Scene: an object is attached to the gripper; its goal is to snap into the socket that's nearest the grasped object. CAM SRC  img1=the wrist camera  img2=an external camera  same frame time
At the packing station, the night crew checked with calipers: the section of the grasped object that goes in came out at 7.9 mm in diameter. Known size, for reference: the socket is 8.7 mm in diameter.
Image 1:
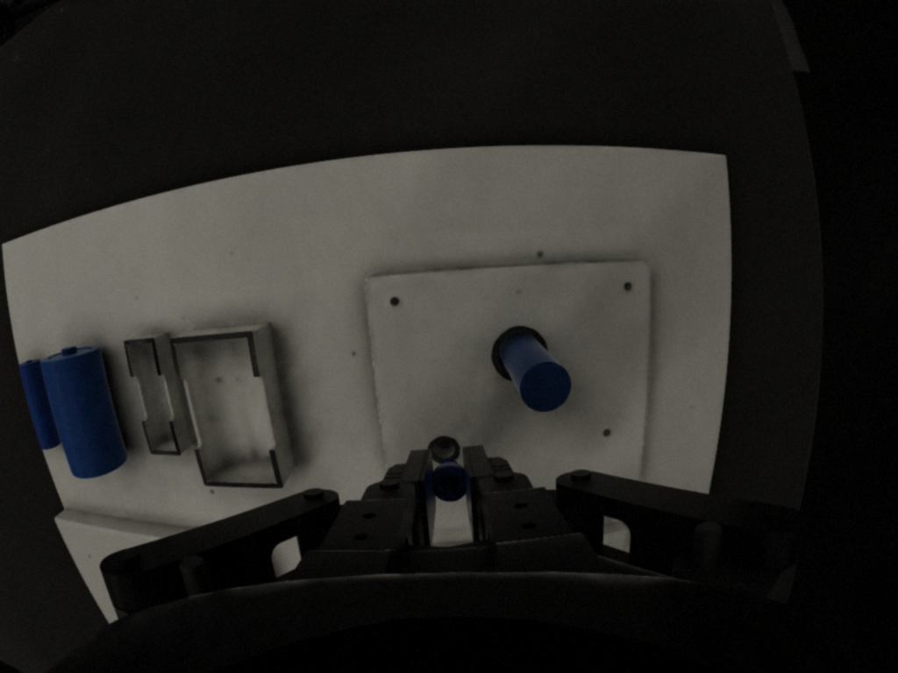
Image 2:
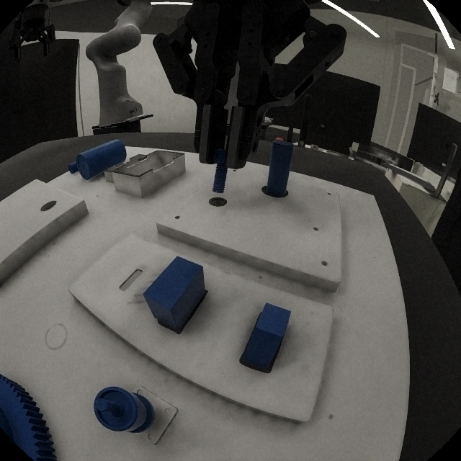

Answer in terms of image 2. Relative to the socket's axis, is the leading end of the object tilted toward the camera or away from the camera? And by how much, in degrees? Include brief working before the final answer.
Leading end at (217, 191)
20 mm back along its center line: (223, 161)
If it were straight, that would be at (218, 163)
The difference has a component of 2.9 px away from the camera
At about 0.51 px/mm, that's 2.9 / 0.51 = 5.7 mm
Its back end leans asin(5.7 / 20) = 17° that way, so its leading end points toward the camera
Answer: 17° toward
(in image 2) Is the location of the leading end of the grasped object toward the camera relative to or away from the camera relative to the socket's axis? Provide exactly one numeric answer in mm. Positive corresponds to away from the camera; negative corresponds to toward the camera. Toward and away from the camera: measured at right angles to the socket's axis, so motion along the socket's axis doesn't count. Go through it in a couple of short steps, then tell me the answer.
Image 2: leading end at (217, 191), socket at (217, 201)
Image 1: leading end at (449, 468), socket at (444, 450)
Let g be the gap along the axis, d the offset away from image 2's camera, and s the offset to the right in image 2
s ≈ 0.0 mm
In image 2 it looks 6.5 mm out along the axis: 0.87 g + 0.5 d = 6.5
In image 1 it looks 7.4 mm out along the axis: 0.45 g - 0.77 d - 0.45 s = 7.4
Solving: g = 9.7 mm, d = -3.9 mm
Answer: -3.9
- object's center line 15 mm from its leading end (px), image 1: (449, 476)
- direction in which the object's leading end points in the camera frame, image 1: [0.00, 0.12, 0.99]
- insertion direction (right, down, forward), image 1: [-0.02, -0.20, 0.98]
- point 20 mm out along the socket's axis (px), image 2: (218, 175)
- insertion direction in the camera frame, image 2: [-0.04, 0.79, 0.61]
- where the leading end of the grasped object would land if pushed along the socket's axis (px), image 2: (217, 204)
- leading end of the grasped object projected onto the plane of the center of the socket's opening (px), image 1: (449, 457)
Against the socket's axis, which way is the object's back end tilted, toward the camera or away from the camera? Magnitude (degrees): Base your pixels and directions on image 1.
18° toward
